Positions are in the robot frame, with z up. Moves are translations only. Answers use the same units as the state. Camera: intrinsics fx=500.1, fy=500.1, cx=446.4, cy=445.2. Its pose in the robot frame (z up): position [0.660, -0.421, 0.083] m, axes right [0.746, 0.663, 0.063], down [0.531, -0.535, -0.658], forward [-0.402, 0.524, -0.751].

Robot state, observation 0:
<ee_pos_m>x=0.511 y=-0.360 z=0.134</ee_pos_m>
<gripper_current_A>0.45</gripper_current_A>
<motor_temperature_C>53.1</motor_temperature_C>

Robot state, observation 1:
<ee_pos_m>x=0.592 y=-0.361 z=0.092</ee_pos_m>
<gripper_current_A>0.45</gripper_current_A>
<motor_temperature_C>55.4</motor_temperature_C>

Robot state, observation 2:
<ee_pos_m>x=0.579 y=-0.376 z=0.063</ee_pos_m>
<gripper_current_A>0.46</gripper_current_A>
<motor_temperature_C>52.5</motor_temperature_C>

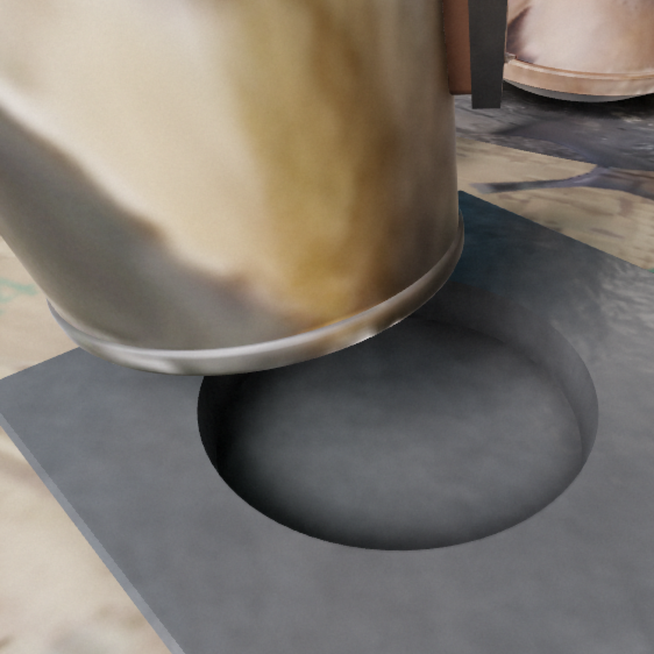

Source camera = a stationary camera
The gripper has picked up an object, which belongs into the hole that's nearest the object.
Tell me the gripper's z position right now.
0.063 m
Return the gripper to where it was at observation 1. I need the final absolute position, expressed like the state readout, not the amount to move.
x=0.592 y=-0.361 z=0.092
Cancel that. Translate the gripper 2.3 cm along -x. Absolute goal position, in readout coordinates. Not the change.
x=0.556 y=-0.376 z=0.063
